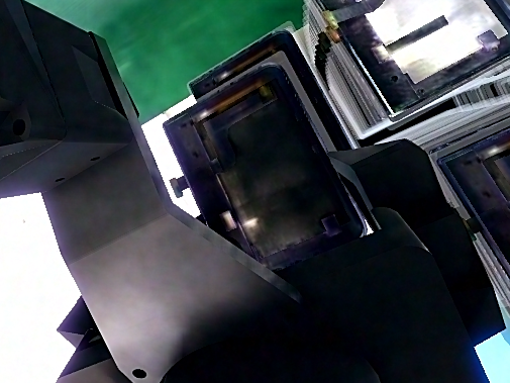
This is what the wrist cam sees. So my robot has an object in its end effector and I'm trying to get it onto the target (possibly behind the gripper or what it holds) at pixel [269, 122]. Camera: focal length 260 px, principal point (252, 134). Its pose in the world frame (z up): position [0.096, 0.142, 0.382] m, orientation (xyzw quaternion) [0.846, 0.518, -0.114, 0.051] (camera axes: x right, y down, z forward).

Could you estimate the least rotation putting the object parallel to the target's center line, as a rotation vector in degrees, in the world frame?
[0, -1, 0]
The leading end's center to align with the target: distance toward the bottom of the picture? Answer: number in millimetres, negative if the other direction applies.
-35.3
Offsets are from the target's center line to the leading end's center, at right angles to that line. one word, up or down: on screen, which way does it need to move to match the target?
up
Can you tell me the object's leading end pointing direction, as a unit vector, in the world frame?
[-0.01, -0.01, -1.00]
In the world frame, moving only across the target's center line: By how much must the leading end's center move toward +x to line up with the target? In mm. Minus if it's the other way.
-30.7
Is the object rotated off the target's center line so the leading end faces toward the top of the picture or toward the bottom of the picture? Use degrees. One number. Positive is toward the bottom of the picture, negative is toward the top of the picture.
0
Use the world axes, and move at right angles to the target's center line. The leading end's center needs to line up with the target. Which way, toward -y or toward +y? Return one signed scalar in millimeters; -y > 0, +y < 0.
-17.4
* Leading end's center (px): (259, 173)
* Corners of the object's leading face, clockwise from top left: (158, 121), (282, 49), (384, 238), (236, 296)
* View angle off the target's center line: 11°
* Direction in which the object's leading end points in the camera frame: [0.24, 0.03, 0.97]
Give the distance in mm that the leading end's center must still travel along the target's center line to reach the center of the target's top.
Can't tell exactly when looking along the axis: roughly 18 to 38 mm. A side view would help.
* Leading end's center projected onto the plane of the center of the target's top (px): (267, 169)
